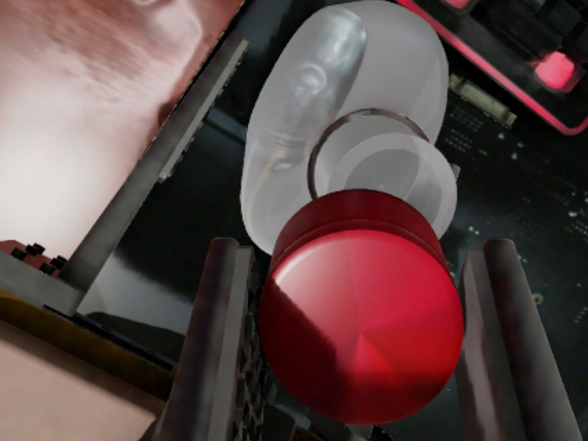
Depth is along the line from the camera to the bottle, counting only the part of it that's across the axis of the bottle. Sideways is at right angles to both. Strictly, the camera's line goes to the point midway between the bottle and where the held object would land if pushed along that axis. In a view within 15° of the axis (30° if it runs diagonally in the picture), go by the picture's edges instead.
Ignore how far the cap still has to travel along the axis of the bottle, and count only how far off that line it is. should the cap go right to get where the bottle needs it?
yes
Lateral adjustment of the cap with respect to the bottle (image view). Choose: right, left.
Right
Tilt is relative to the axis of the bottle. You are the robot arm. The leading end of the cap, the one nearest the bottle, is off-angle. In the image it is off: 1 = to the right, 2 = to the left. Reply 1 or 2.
1
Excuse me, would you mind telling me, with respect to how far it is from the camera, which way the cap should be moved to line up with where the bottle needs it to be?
Nearer the camera
